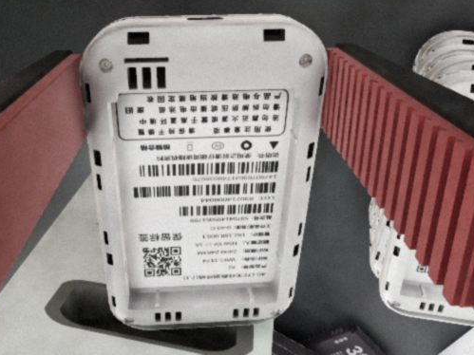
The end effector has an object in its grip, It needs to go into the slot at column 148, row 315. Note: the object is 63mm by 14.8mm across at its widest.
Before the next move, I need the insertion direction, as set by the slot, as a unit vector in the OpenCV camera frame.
[0.00, 0.89, 0.46]
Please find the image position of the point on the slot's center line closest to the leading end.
(147, 310)
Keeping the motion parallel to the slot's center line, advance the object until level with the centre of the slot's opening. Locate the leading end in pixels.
(200, 322)
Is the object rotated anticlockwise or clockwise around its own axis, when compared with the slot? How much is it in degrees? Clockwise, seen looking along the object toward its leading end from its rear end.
16° anticlockwise
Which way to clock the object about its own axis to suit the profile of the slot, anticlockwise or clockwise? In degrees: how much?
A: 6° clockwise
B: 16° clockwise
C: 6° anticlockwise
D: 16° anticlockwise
B
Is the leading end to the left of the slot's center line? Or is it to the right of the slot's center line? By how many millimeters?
19.3 mm right
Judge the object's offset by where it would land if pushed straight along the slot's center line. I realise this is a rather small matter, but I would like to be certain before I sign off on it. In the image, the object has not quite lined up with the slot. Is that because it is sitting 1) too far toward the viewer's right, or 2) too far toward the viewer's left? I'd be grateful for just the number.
1
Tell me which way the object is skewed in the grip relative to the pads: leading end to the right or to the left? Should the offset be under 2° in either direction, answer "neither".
neither
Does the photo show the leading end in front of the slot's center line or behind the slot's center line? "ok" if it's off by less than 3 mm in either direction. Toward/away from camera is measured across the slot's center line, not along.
in front
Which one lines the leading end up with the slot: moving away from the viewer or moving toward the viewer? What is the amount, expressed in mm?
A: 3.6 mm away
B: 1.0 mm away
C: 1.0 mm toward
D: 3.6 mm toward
A
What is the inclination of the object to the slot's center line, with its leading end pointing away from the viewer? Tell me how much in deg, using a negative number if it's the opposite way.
1
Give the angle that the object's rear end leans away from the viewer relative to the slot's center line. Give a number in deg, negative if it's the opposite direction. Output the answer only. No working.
-1
